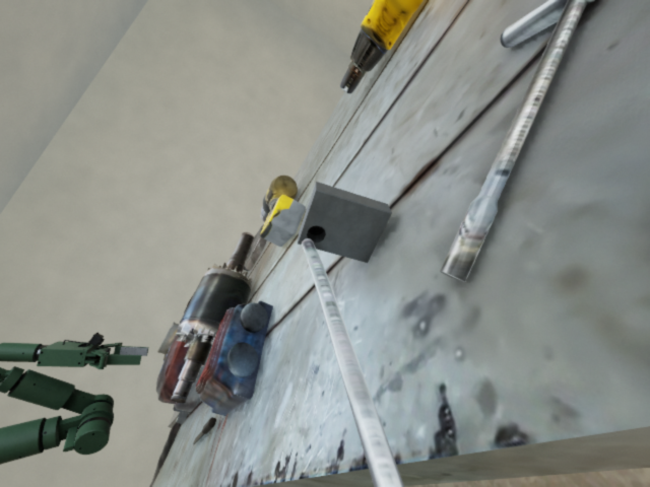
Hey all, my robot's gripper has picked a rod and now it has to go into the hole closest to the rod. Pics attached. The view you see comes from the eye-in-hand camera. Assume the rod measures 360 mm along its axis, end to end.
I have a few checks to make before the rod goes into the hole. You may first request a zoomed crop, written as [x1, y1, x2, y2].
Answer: [260, 190, 370, 300]
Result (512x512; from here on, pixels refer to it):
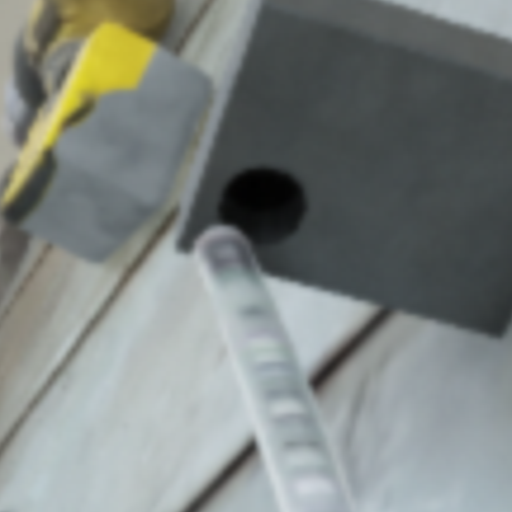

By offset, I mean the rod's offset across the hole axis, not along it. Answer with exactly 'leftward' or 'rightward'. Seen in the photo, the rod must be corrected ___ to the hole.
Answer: rightward

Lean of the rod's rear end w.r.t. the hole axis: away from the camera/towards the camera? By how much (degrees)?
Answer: 3° towards

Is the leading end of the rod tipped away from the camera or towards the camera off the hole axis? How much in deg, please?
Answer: 3° away

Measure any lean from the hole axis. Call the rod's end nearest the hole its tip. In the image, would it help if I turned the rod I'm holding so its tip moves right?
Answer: Yes

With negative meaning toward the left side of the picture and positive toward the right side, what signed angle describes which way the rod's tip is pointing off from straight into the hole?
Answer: -9°

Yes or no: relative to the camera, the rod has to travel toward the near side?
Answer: Yes

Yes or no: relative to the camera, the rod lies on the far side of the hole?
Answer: Yes
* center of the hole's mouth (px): [262, 207]
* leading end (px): [221, 249]
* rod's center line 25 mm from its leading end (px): [243, 324]
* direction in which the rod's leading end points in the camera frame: [-0.19, -0.47, 0.86]
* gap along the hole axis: 4.2 mm
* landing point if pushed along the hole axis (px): [221, 236]
